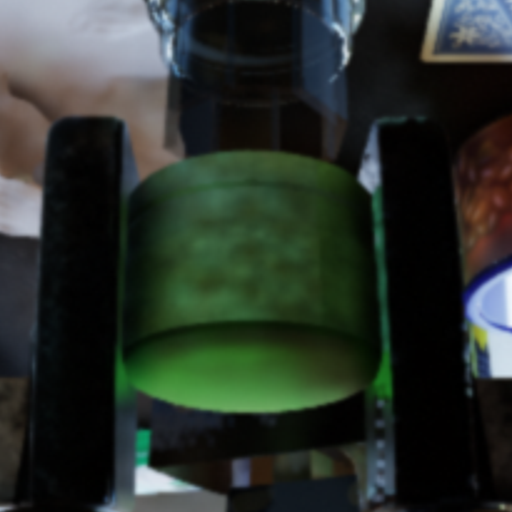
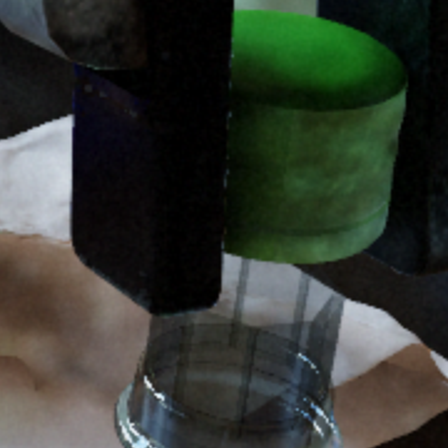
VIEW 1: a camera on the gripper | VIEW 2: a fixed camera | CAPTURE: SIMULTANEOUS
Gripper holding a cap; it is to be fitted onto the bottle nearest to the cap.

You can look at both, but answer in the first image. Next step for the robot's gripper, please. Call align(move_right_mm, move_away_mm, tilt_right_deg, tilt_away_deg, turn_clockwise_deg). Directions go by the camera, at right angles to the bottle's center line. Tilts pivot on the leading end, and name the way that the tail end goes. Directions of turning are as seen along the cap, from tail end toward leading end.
align(0.2, 0.0, -1, 0, 0)
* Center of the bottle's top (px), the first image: x=253, y=136
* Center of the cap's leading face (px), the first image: x=250, y=214
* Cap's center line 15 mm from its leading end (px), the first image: x=251, y=348
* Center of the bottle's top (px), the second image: x=251, y=284
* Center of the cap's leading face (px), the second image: x=265, y=205
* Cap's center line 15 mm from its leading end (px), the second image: x=284, y=78
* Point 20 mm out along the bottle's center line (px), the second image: x=278, y=119
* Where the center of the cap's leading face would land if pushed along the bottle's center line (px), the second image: x=253, y=284
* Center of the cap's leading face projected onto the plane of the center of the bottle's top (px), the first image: x=251, y=136
